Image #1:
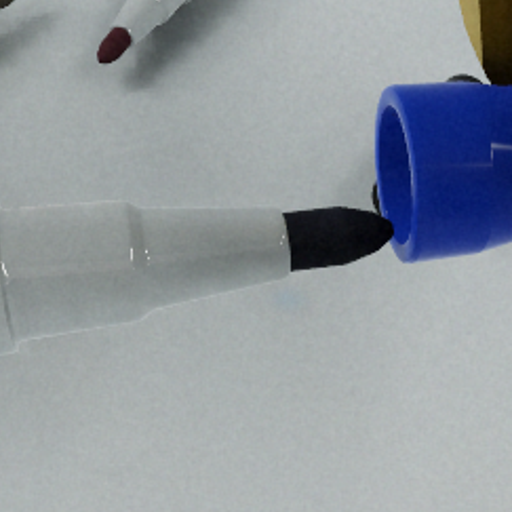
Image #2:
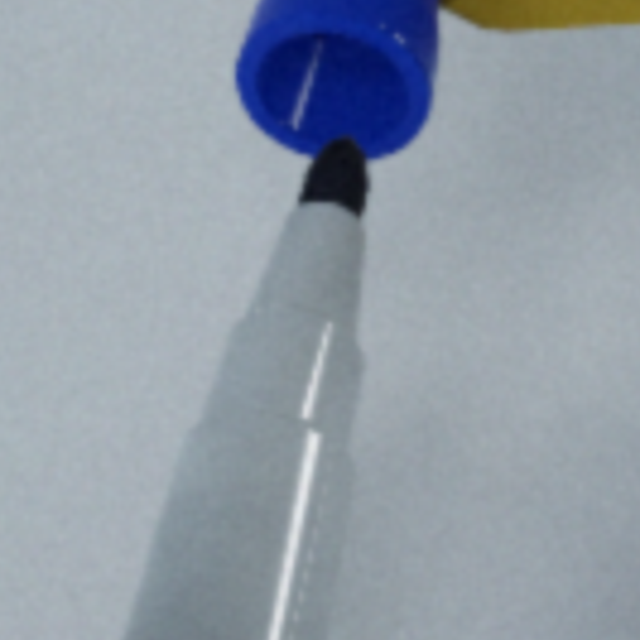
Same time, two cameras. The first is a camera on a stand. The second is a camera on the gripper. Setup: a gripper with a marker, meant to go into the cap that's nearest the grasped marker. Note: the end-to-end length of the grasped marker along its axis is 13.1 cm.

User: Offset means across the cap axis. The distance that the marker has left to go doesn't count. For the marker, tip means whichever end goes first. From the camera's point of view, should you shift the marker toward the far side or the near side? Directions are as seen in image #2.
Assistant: The near side
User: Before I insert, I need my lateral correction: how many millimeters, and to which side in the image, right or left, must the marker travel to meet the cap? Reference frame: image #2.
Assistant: 1.8 mm, left
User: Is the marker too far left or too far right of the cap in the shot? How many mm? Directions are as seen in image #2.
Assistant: Right, 1.8 mm
